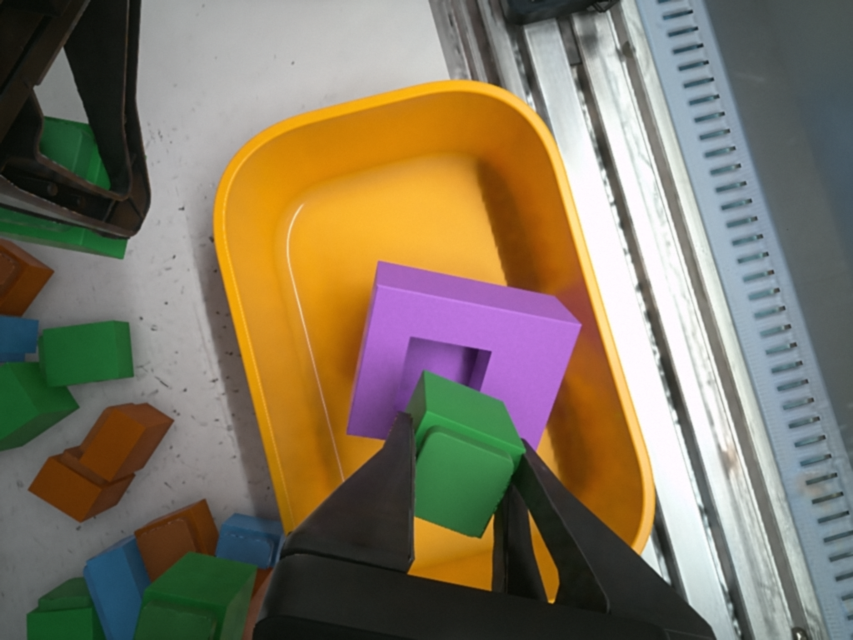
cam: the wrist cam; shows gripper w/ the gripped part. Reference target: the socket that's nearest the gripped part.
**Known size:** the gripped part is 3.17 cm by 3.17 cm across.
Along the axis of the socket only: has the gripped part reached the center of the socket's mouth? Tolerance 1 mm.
no
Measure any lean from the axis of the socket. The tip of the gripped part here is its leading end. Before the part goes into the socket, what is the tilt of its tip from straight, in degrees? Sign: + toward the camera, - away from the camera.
-9°
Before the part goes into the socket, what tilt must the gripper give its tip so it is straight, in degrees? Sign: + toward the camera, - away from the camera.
+9°
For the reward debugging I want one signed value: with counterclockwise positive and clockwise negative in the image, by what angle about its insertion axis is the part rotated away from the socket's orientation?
-11°
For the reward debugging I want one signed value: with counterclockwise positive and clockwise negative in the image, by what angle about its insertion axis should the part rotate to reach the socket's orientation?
11°
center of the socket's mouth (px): x=441, y=380
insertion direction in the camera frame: [-0.07, -0.36, 0.93]
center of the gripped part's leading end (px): x=446, y=423
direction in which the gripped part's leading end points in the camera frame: [-0.03, -0.22, 0.98]
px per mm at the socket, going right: 2.4
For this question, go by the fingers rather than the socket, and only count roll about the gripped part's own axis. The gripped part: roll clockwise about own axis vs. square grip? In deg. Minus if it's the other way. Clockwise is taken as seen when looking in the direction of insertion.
9
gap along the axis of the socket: 26.8 mm
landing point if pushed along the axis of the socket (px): x=439, y=387
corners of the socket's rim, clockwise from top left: x=410, y=336, x=492, y=351, x=470, y=422, x=392, y=409
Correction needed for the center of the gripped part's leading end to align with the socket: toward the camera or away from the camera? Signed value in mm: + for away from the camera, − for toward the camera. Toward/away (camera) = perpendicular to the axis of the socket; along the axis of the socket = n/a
-2.8
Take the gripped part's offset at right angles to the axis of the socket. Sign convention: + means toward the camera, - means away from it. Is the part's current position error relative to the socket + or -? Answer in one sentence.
The error is -.
